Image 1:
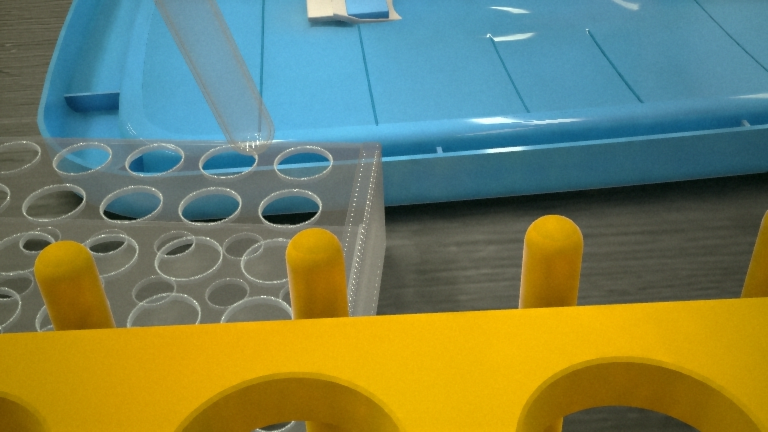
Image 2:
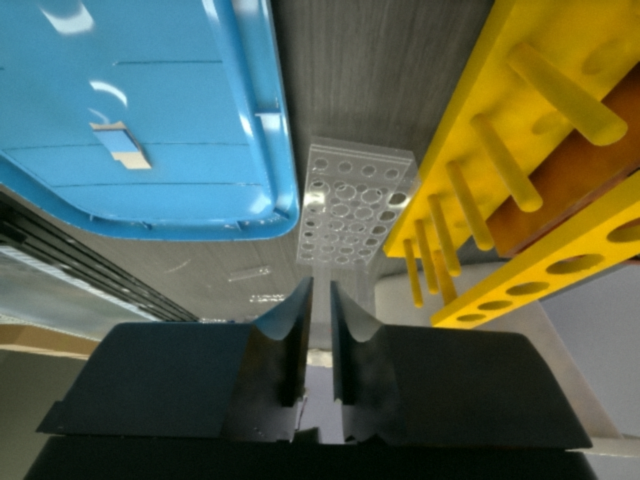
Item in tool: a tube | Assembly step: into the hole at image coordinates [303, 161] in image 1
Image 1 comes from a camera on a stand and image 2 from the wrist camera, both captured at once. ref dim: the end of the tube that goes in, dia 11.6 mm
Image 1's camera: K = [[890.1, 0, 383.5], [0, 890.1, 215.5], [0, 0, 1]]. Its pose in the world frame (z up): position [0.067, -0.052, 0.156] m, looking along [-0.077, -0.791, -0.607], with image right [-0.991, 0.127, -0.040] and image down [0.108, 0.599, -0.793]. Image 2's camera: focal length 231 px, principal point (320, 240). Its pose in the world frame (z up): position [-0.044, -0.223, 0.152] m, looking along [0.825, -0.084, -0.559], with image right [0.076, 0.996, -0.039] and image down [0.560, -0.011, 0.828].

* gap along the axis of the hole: 0.6 cm
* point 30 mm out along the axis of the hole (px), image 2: (317, 223)
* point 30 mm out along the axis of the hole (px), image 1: (290, 51)
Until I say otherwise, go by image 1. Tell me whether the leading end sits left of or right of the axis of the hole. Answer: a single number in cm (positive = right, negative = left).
-1.0
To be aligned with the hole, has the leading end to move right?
yes
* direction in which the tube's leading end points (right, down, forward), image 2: [0.02, -0.95, 0.32]
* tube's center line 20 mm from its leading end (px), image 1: (225, 81)
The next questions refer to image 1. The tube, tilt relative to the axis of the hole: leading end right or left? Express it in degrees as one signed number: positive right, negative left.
15.6
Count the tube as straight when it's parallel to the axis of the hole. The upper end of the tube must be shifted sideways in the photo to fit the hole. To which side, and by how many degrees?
Right, 15.6°
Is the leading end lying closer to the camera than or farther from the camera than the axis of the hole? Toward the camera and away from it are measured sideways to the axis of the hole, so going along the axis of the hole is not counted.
closer
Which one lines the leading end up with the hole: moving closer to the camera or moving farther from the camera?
farther
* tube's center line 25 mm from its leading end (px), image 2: (322, 239)
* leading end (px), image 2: (322, 205)
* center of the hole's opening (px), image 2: (319, 189)
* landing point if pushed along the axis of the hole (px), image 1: (262, 170)
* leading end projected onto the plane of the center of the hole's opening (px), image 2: (323, 199)
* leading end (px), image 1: (259, 150)
